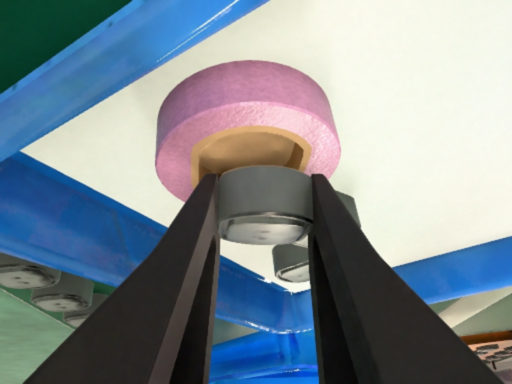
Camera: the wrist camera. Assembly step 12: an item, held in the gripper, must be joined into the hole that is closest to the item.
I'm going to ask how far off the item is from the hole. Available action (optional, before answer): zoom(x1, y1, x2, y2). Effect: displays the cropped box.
zoom(160, 100, 380, 320)
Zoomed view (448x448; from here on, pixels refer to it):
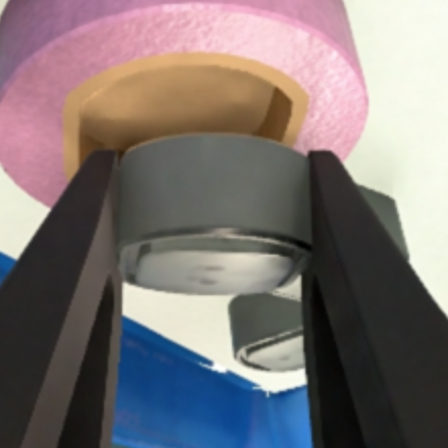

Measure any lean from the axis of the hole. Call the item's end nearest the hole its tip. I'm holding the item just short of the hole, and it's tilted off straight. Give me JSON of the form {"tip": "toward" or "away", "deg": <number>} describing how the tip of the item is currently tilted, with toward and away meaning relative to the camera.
{"tip": "toward", "deg": 10}

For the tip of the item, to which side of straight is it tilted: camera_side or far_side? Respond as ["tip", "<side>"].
["tip", "camera_side"]

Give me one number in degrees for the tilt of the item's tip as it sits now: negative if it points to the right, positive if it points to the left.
-6°

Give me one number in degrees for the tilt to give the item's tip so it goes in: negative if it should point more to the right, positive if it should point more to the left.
+6°

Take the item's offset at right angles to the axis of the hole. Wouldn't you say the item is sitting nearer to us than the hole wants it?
No

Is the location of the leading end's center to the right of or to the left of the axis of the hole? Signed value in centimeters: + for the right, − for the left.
0.3

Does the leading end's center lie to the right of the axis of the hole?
yes

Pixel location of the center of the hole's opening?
(182, 141)

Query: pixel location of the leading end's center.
(211, 173)

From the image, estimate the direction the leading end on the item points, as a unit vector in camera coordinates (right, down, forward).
[0.01, -0.93, 0.37]

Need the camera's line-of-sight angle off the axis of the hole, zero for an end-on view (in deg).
55

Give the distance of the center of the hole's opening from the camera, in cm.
10.6 cm

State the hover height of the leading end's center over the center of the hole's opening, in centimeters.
0.4

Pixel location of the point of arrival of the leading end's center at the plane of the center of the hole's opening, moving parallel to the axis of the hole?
(209, 149)
